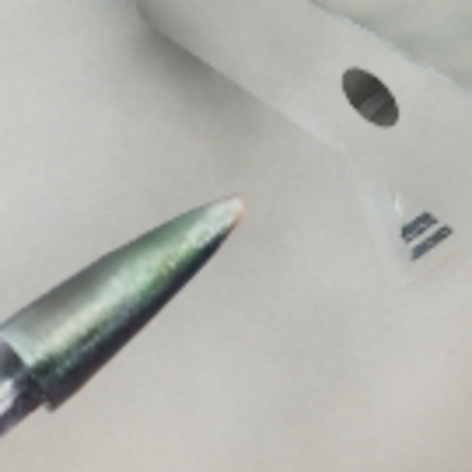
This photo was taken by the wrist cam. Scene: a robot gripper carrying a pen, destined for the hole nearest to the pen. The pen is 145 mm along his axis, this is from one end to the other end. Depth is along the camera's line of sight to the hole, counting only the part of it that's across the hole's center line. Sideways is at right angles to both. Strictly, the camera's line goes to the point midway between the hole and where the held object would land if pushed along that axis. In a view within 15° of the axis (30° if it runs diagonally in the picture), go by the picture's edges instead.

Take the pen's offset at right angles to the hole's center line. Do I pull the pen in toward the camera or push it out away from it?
Pull it in toward the camera, 3.7 mm.
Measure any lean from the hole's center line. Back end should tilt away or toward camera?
toward
